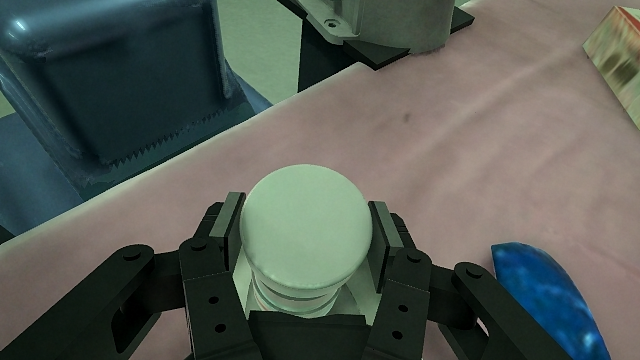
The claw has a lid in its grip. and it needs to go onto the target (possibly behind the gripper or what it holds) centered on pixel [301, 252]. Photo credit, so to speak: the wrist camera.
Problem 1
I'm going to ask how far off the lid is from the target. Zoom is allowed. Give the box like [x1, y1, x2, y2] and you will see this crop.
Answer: [200, 130, 430, 360]
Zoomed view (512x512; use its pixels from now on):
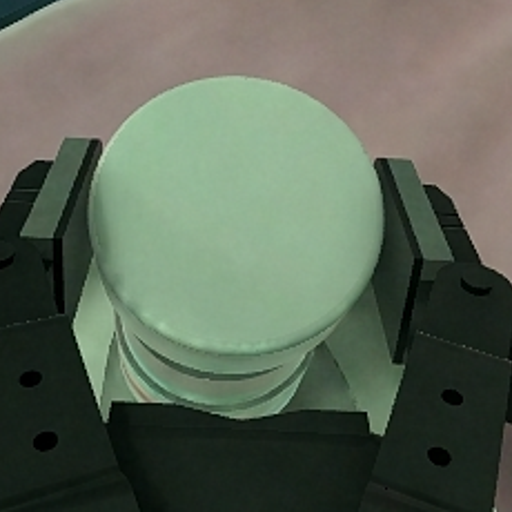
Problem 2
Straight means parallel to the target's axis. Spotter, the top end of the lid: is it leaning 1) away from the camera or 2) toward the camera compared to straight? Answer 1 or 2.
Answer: 2
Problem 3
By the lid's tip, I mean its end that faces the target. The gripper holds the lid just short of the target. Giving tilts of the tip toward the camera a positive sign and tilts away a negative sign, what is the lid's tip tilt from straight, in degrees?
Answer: -7°
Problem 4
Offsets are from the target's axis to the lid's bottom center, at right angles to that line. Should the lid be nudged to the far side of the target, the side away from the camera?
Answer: No
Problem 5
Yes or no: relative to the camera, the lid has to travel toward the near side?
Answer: Yes
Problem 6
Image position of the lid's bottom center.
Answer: [232, 235]
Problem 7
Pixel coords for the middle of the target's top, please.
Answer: [225, 273]
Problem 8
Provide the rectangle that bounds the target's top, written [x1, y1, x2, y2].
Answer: [117, 181, 328, 381]
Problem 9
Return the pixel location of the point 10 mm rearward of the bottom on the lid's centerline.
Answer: [236, 217]
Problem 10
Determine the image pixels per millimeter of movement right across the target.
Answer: 4.7
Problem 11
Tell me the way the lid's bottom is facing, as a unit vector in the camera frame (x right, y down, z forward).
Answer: [-0.10, 0.48, 0.87]
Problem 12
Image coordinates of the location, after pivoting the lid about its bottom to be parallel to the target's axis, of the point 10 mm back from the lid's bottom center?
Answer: [236, 212]
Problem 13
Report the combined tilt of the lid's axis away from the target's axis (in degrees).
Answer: 7°
